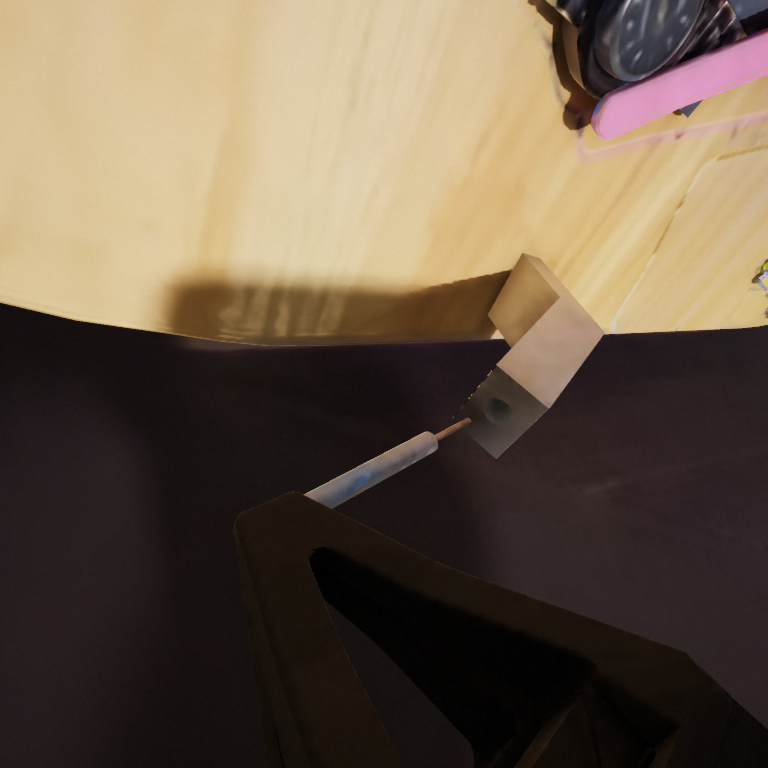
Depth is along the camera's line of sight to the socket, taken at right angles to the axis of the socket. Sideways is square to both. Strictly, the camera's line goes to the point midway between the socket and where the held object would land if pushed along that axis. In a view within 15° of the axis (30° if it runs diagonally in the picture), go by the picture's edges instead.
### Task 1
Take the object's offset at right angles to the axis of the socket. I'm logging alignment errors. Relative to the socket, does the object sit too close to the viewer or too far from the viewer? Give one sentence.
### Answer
It sits too far from the viewer.

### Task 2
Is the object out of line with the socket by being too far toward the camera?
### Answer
No

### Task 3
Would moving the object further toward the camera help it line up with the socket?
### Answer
Yes

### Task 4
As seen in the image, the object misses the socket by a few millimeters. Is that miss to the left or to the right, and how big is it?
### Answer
To the left, 4.1 mm

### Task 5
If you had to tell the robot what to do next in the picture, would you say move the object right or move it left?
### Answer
I'd say move it right.

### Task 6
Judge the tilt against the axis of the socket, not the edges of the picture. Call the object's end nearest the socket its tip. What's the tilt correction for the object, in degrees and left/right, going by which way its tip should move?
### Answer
15° left

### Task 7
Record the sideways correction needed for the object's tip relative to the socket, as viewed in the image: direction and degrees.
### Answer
Left, 15°

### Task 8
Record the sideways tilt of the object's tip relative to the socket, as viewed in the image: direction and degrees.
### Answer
Right, 15°
